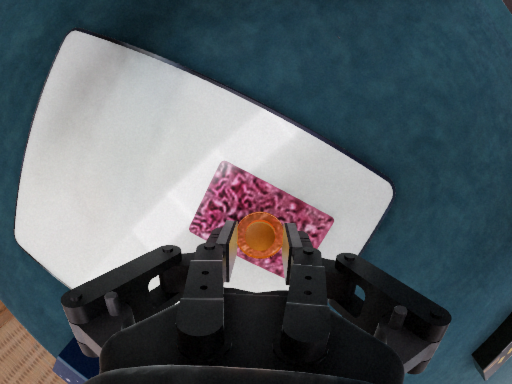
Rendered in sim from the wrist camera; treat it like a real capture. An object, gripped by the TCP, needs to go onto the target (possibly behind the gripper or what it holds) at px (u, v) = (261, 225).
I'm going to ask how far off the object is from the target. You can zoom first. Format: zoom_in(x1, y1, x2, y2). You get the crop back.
zoom_in(150, 110, 380, 340)
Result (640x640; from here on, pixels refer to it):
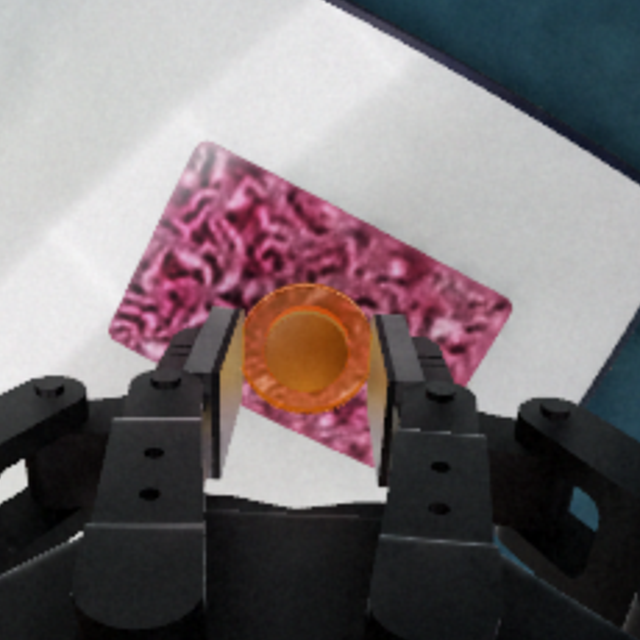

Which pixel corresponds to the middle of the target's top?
[308, 322]

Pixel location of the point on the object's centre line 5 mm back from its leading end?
[306, 353]

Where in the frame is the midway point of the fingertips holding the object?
[305, 364]

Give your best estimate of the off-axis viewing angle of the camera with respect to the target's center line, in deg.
18.9°

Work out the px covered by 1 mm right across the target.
4.1

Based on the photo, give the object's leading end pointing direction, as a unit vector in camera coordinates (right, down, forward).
[0.03, -0.17, 0.98]

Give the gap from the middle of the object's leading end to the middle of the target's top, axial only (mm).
17 mm

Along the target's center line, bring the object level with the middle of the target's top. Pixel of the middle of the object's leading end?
[307, 320]

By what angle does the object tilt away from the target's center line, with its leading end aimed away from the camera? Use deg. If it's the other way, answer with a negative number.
+1.5

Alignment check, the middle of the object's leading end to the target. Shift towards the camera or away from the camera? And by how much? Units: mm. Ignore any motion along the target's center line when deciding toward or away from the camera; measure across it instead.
0 mm

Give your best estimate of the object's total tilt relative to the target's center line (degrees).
1.5°
